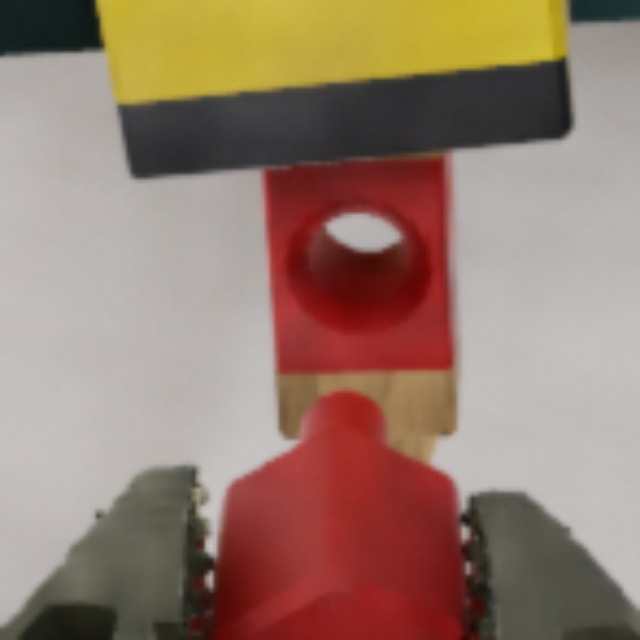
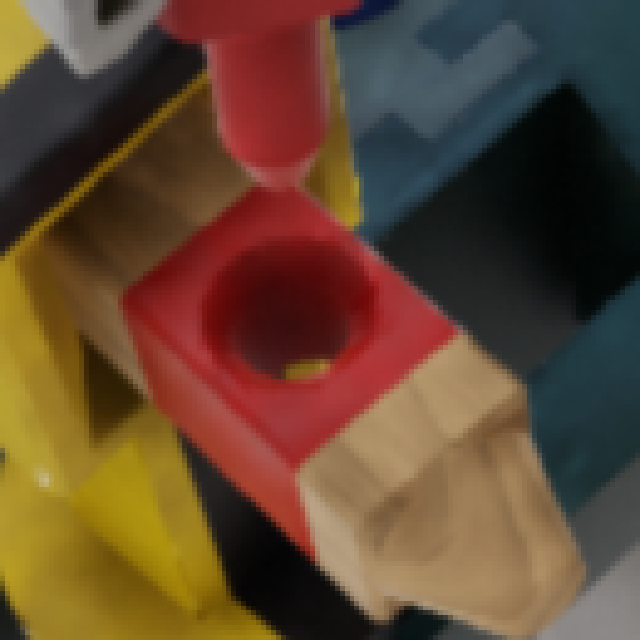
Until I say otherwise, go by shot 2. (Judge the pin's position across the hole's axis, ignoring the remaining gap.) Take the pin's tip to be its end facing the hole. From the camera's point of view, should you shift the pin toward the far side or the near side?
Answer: The far side
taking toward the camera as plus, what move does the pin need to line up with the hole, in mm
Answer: -2.7 mm
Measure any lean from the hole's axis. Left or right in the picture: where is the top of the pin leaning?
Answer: Right
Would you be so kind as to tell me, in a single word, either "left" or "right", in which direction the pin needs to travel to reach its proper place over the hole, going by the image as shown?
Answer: left
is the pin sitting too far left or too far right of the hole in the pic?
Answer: too far right
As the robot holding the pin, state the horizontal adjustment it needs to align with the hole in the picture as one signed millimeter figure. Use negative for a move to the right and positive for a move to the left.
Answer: +1.6 mm
